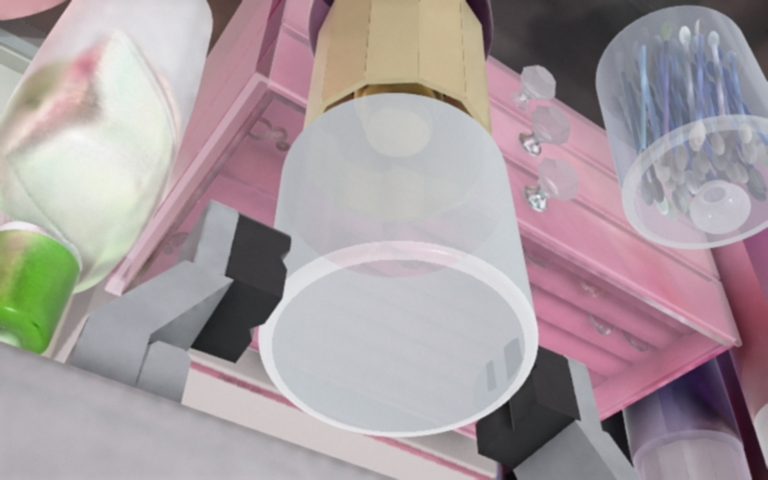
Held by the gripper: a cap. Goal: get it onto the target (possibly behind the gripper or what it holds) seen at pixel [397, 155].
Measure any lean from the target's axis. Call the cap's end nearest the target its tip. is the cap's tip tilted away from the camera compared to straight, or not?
yes
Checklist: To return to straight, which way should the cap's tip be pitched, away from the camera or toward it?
The tip should be pitched 7° toward the camera.
